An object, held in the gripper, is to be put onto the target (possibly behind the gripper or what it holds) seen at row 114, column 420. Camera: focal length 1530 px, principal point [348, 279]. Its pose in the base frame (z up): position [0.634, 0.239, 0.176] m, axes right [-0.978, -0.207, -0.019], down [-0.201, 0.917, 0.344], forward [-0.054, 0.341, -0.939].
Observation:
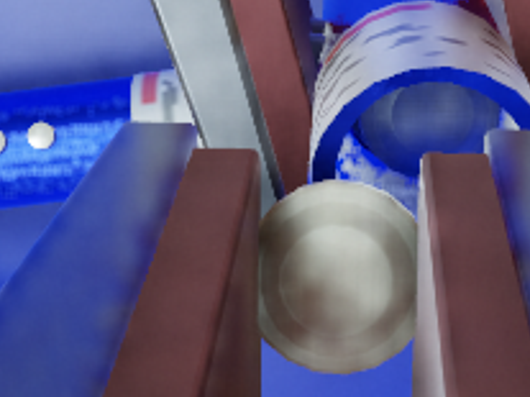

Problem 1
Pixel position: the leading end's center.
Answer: [339, 272]
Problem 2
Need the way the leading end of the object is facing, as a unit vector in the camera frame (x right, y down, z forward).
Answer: [0.02, -0.11, 0.99]
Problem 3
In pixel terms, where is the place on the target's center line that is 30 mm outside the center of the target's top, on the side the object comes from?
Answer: [438, 283]
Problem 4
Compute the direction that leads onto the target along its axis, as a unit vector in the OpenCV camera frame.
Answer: [0.02, -0.34, 0.94]
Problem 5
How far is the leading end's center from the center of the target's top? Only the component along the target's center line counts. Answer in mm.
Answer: Hard to tell from nearly end-on: probably 21 to 32 mm. A side view would help.
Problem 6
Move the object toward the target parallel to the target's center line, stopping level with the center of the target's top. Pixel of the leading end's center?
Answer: [348, 147]
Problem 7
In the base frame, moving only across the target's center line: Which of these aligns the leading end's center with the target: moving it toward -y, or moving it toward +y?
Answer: -y
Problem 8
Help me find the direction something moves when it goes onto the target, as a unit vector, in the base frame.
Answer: [0.00, 0.00, -1.00]
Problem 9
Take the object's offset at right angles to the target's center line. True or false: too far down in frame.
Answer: True
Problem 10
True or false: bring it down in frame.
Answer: False
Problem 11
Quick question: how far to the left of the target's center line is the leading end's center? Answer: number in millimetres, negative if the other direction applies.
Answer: 4
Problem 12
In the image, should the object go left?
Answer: No
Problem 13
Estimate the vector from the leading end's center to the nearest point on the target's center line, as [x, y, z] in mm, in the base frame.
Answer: [-3.9, -3.0, 0.0]
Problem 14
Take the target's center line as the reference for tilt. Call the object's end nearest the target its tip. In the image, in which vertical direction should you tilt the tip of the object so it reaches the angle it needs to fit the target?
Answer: Up
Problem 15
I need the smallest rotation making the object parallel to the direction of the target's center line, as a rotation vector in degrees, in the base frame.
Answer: [-13, -3, 0]
